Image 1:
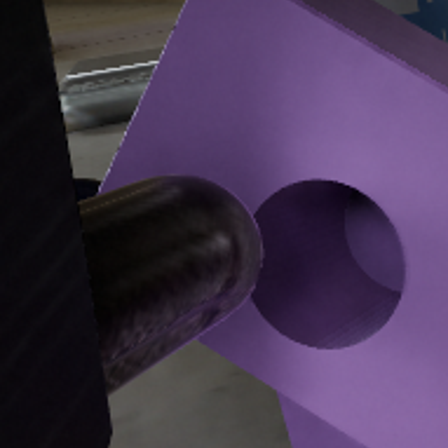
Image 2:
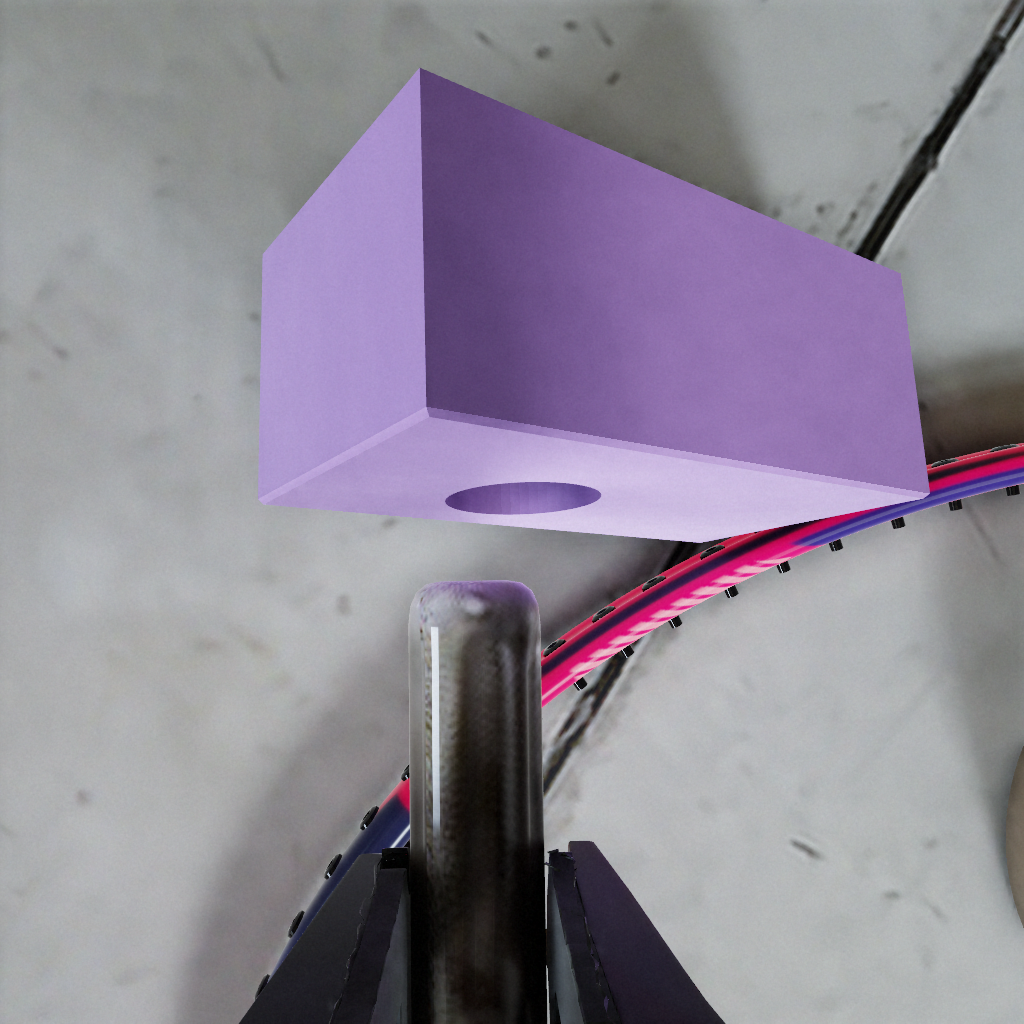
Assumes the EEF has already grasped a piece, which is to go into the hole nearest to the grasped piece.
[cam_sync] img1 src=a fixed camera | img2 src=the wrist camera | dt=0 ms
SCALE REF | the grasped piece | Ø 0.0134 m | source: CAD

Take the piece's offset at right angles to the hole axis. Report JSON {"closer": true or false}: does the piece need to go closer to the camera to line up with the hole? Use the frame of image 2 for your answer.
{"closer": false}

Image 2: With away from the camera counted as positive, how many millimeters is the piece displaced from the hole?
-4.7 mm

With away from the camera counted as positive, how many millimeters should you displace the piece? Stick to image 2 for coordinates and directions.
4.7 mm

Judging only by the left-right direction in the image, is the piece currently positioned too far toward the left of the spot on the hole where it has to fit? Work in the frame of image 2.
Yes

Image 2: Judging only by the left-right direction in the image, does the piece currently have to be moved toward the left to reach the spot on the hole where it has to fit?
No

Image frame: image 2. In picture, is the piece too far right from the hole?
No

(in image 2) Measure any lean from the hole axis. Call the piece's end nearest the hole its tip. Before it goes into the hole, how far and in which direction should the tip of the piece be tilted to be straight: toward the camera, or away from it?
7° away from the camera

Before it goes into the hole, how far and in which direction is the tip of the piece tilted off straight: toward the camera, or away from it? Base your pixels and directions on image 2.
7° toward the camera

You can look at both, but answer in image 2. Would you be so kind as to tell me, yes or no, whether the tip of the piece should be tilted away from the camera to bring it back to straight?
Yes
